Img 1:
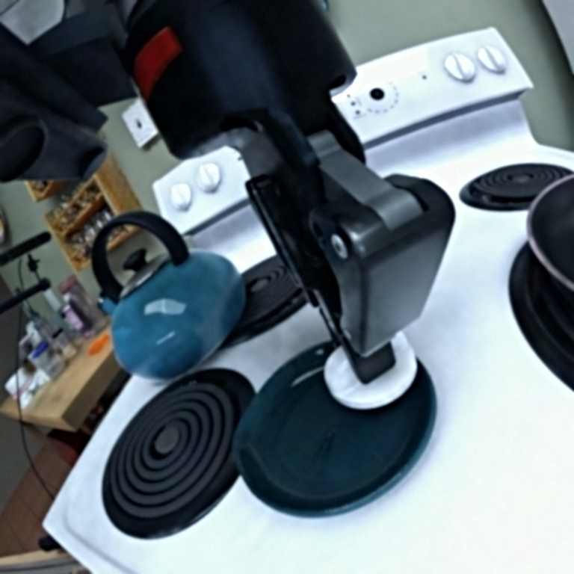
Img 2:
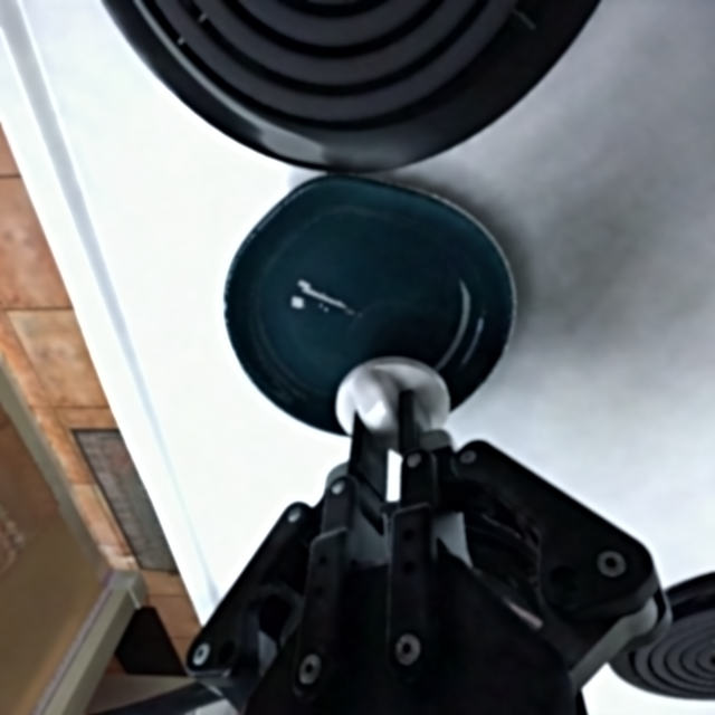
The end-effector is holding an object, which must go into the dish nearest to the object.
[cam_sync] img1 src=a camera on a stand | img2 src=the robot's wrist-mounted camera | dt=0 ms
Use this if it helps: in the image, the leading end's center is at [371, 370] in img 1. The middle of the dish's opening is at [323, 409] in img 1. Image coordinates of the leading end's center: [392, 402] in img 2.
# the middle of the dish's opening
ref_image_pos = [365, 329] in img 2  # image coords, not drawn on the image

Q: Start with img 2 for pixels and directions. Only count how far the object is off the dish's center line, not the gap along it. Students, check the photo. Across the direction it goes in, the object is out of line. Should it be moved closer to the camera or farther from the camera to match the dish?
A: Closer

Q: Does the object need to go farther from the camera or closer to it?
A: Closer to the camera, by 32.1 mm.

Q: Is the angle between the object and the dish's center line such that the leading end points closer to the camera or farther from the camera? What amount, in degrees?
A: 4.1° closer

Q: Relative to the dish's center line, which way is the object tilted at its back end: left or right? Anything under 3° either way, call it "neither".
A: neither

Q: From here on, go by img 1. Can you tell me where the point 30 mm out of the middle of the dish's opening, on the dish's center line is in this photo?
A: [301, 378]

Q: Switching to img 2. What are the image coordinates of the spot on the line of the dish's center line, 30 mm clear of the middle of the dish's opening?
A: [362, 363]

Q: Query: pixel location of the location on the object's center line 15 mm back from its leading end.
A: [393, 425]

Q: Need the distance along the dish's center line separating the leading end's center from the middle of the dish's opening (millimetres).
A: 10.5

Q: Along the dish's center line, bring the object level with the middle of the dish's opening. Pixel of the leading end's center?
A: [392, 389]

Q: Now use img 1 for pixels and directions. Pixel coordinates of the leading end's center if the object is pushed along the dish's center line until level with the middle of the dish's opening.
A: [376, 382]
